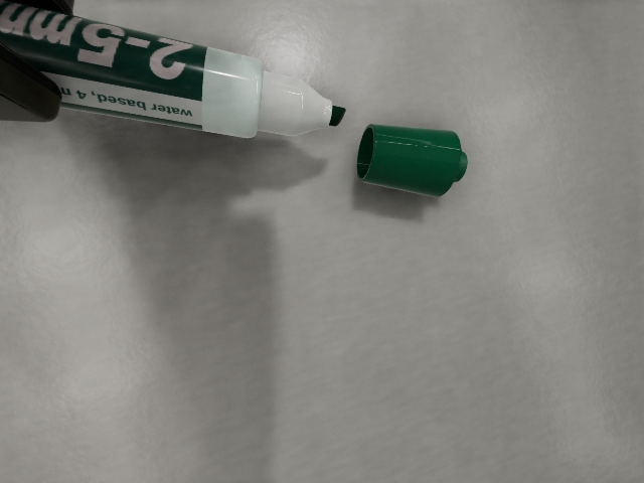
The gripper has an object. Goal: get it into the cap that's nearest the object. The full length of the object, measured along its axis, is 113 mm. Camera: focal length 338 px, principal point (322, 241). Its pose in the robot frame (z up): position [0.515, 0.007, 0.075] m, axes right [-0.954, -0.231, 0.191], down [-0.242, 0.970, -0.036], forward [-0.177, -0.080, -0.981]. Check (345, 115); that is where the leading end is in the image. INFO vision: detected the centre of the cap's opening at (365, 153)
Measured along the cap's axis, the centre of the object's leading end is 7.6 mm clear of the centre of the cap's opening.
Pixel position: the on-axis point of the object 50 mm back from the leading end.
(124, 71)
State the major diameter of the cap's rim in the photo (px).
51 px
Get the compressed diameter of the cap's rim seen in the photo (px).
14 px
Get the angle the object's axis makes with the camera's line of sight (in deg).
73 degrees
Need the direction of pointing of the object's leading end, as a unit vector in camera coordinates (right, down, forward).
[0.96, 0.09, 0.27]
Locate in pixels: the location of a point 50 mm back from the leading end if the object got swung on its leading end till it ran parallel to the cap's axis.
(131, 80)
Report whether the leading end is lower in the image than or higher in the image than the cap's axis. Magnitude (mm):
higher, 8 mm
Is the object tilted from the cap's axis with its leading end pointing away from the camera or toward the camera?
away
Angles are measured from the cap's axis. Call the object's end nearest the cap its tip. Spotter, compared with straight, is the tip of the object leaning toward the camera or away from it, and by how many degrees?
Away from the camera, 5°
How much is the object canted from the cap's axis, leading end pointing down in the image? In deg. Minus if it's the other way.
1
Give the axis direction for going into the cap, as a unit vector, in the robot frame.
[-0.99, -0.15, 0.00]
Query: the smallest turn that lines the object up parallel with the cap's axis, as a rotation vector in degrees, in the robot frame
[-1, 5, -1]
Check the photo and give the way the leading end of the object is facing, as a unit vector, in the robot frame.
[-0.98, -0.16, -0.09]
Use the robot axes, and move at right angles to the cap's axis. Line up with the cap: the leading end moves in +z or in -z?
-z
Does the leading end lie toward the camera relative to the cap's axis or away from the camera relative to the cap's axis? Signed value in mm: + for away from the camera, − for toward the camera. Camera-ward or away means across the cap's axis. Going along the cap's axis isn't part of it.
-3
